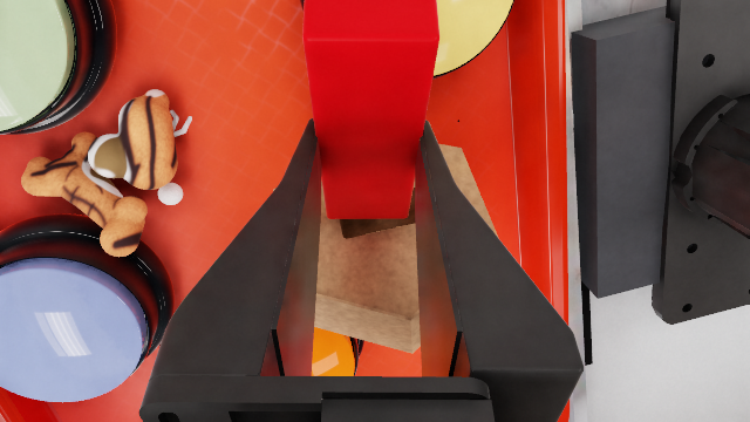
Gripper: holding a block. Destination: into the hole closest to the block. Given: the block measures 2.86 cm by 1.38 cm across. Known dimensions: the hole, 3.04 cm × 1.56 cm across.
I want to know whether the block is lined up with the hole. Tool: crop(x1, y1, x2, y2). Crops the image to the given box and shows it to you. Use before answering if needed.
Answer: crop(140, 0, 530, 390)
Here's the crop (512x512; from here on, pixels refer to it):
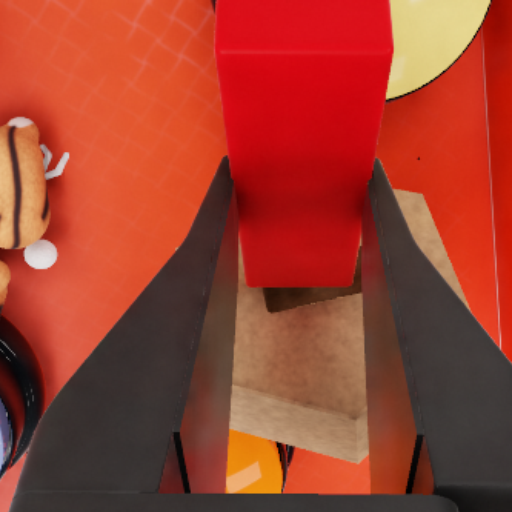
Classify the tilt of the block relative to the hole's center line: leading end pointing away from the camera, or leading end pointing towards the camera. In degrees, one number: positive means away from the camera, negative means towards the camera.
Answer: 9
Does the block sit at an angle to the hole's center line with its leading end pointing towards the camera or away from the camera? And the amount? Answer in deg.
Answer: 9° away
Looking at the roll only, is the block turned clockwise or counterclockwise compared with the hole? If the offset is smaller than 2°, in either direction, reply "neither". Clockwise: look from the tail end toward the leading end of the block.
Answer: clockwise
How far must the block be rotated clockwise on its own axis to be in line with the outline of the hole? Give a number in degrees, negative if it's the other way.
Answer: -12
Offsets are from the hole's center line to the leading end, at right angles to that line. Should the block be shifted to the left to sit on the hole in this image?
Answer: No
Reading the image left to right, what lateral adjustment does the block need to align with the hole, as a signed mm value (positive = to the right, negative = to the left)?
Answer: +4 mm
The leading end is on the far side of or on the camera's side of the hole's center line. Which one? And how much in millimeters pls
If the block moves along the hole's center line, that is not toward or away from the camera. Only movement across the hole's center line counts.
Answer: 1 mm to the far side
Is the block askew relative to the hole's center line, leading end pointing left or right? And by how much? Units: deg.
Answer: 4° left
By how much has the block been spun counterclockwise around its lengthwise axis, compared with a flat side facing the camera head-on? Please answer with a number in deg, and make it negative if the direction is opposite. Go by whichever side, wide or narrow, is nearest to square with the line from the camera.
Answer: 2
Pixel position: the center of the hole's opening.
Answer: [316, 278]
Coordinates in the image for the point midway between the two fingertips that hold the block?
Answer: [305, 178]
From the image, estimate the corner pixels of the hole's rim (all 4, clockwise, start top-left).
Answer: [257, 268], [362, 244], [377, 289], [267, 314]
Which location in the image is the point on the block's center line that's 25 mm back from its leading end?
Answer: [299, 219]
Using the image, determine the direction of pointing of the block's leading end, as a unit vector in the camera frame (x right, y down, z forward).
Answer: [-0.02, 0.43, 0.90]
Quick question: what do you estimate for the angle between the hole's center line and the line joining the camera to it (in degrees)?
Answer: 34
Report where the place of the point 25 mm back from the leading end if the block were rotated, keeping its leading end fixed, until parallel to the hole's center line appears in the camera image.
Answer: [290, 206]
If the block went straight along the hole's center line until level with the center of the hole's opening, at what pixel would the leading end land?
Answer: [300, 277]
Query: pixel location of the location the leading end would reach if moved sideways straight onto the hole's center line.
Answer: [314, 266]
